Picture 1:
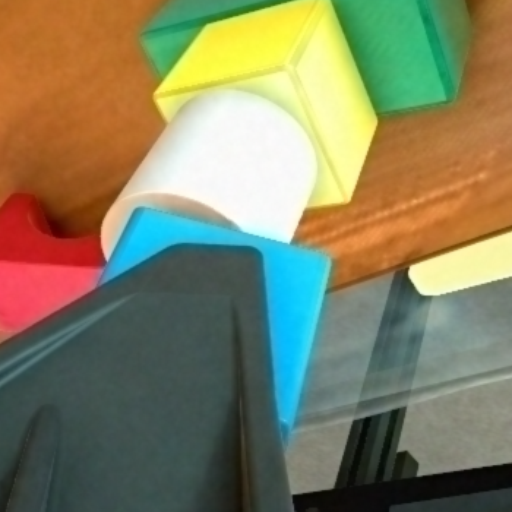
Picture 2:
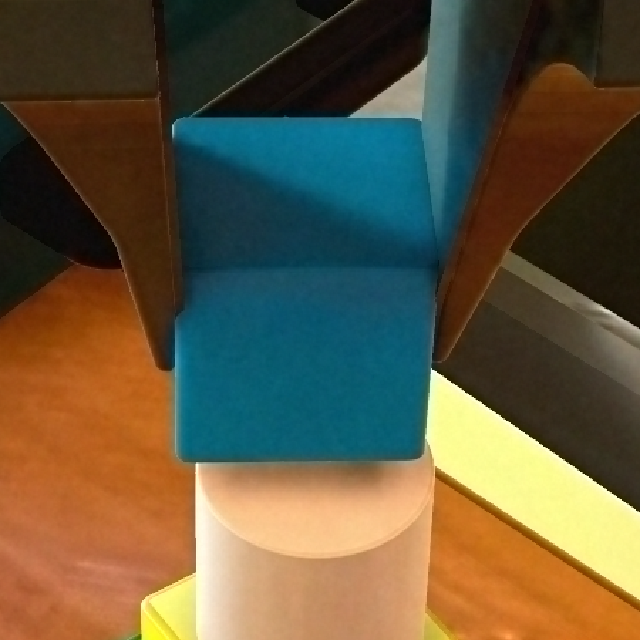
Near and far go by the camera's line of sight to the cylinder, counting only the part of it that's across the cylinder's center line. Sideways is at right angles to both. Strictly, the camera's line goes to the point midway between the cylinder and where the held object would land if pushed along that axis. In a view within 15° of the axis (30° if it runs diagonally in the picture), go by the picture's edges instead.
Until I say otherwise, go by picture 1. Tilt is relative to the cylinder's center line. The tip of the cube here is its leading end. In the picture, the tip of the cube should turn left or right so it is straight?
right
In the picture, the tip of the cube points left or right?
left
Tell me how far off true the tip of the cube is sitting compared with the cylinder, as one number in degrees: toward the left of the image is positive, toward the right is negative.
5°
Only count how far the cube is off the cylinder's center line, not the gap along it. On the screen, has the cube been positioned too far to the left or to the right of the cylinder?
It has been positioned too far to the right.
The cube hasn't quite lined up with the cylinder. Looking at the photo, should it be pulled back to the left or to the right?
It should be pulled back to the left.
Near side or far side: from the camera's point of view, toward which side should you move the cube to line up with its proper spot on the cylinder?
Far side
